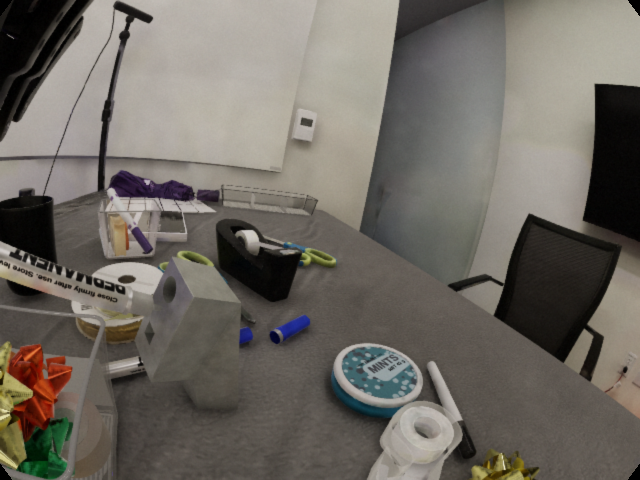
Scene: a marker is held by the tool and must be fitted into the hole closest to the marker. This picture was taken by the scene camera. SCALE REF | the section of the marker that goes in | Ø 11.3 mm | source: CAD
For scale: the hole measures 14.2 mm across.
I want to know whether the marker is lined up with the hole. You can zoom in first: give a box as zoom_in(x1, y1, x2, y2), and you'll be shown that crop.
zoom_in(80, 250, 200, 370)
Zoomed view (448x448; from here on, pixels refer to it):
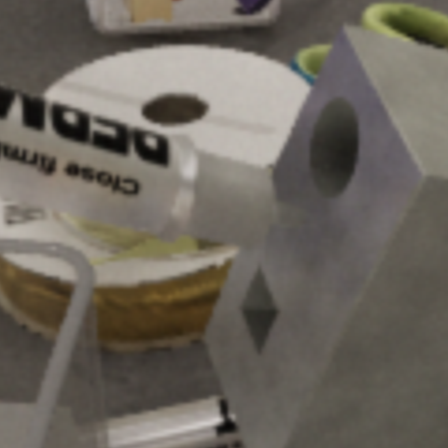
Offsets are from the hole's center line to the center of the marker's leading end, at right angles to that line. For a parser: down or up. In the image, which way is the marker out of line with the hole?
down
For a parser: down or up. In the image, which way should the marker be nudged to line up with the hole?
up
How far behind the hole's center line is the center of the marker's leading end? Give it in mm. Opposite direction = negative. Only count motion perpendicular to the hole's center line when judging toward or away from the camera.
3
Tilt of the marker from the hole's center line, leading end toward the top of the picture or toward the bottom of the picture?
Down
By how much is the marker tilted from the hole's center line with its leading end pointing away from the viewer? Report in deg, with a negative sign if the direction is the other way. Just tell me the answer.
2.8
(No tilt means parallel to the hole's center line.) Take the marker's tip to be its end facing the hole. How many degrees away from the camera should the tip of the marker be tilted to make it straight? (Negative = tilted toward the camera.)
-2.8°
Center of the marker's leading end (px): (304, 218)
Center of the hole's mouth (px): (333, 147)
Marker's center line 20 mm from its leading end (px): (180, 189)
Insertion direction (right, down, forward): [0.48, 0.26, 0.84]
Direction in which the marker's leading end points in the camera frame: [0.43, 0.33, 0.84]
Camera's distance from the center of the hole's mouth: 14.6 cm
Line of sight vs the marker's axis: 59.1 deg
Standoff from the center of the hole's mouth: 2 mm
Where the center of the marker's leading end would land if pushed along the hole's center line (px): (315, 220)
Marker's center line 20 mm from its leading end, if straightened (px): (176, 200)
